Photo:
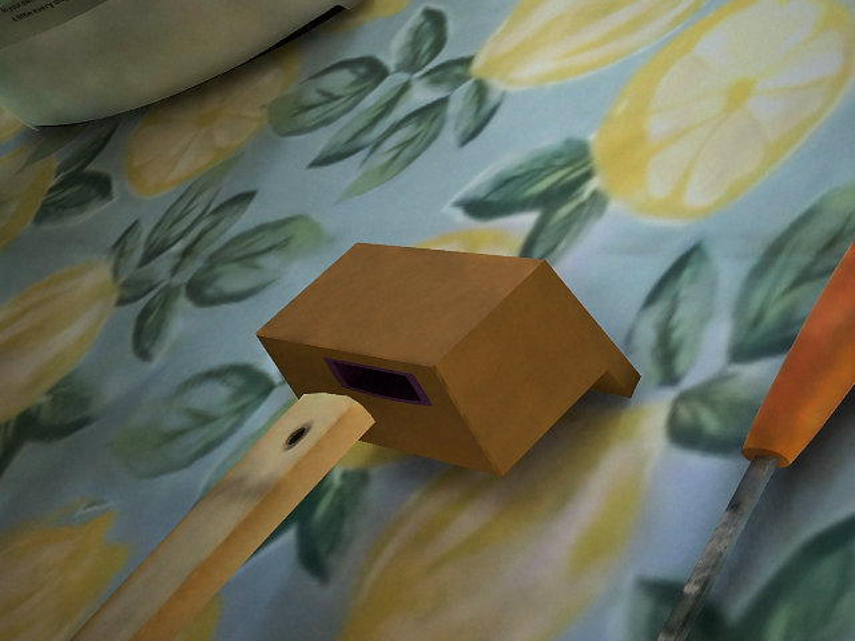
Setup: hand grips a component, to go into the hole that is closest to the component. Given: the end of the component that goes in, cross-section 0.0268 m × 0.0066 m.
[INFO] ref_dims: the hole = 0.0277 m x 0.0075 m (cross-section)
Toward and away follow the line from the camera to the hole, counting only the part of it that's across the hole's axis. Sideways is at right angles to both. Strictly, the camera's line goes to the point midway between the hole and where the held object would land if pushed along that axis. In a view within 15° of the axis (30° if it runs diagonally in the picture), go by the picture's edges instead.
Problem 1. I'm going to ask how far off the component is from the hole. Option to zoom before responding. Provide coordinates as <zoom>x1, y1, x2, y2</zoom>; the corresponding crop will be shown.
<zoom>130, 240, 530, 640</zoom>
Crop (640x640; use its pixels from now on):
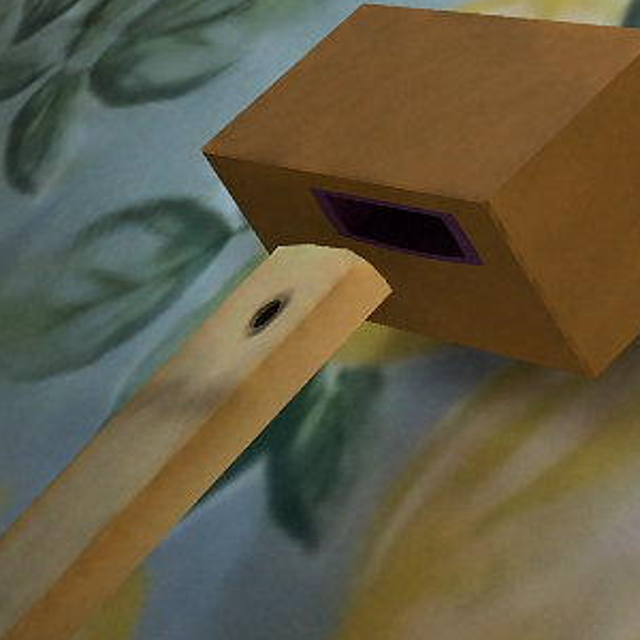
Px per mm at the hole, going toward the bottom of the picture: 7.7
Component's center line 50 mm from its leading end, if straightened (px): (64, 523)
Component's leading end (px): (343, 259)
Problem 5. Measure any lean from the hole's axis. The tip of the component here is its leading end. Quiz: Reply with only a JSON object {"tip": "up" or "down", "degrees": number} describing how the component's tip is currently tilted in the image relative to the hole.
{"tip": "up", "degrees": 3}
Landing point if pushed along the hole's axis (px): (384, 220)
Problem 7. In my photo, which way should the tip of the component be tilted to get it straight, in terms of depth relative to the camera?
Away from the camera
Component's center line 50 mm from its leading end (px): (76, 543)
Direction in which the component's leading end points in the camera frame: [0.65, -0.68, 0.34]
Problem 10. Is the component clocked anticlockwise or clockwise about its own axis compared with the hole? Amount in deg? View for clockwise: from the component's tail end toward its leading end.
Anticlockwise, 8 degrees
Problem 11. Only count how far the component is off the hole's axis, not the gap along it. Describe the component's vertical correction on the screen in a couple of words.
Move it down
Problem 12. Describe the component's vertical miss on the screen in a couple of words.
Too far up
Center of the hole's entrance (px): (394, 227)
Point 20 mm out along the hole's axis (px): (288, 328)
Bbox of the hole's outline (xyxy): [328, 195, 462, 258]
